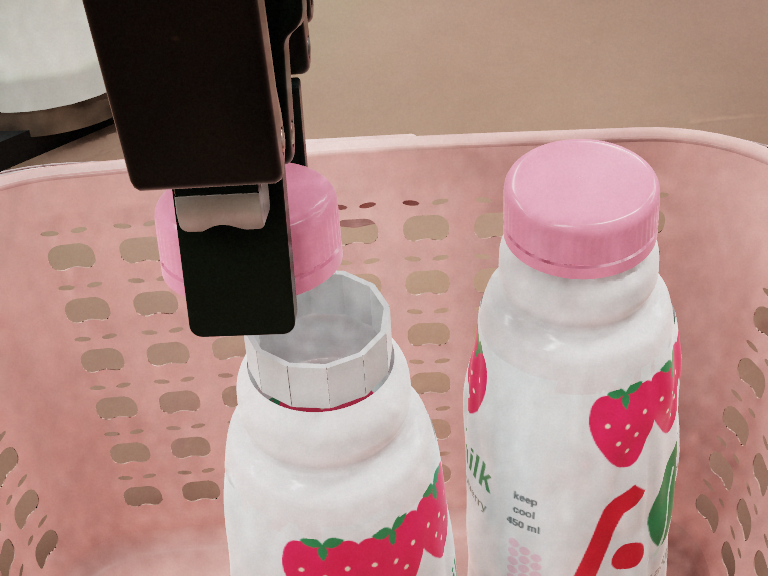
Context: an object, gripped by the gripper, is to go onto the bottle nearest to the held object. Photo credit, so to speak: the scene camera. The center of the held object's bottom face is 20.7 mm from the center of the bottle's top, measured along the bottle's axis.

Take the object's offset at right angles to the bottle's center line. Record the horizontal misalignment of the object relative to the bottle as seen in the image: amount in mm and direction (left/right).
13 mm left
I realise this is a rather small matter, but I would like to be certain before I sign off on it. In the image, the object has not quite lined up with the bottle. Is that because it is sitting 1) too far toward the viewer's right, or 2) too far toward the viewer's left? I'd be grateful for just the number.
2
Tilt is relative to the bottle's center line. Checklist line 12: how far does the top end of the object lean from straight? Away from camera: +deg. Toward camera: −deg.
12°
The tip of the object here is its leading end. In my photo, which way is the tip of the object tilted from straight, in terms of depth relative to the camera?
Toward the camera
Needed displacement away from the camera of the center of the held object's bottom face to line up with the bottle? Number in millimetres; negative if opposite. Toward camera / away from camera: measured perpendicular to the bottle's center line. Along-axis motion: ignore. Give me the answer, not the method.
2
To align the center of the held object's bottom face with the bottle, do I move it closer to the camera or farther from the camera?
farther
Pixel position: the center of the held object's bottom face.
[252, 260]
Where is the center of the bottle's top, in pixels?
[316, 316]
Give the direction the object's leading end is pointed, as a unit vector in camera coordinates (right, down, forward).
[0.06, 0.87, 0.48]
